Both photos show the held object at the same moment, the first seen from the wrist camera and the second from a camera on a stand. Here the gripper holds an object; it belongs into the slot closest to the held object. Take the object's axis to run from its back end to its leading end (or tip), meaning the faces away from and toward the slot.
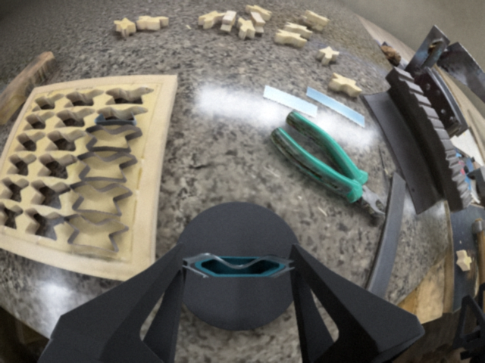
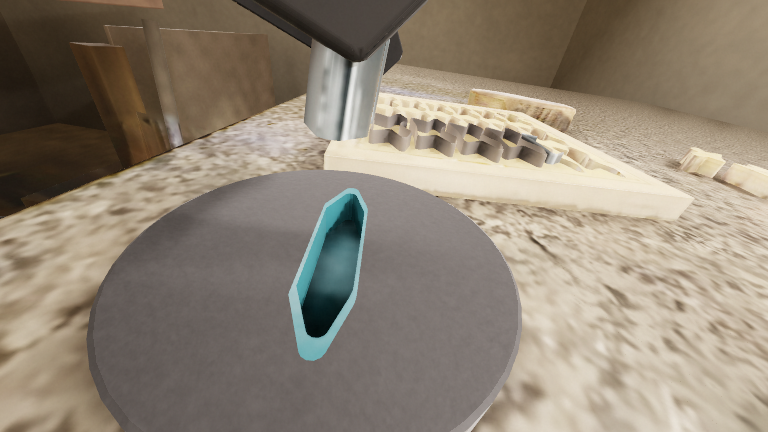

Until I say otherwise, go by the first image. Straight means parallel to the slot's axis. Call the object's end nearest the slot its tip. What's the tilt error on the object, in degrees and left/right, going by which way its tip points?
9.2° right
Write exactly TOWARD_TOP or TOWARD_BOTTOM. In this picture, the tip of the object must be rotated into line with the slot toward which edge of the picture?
TOWARD_TOP
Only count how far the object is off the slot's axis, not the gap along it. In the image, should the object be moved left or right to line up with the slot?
Right
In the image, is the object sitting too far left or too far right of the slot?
Left
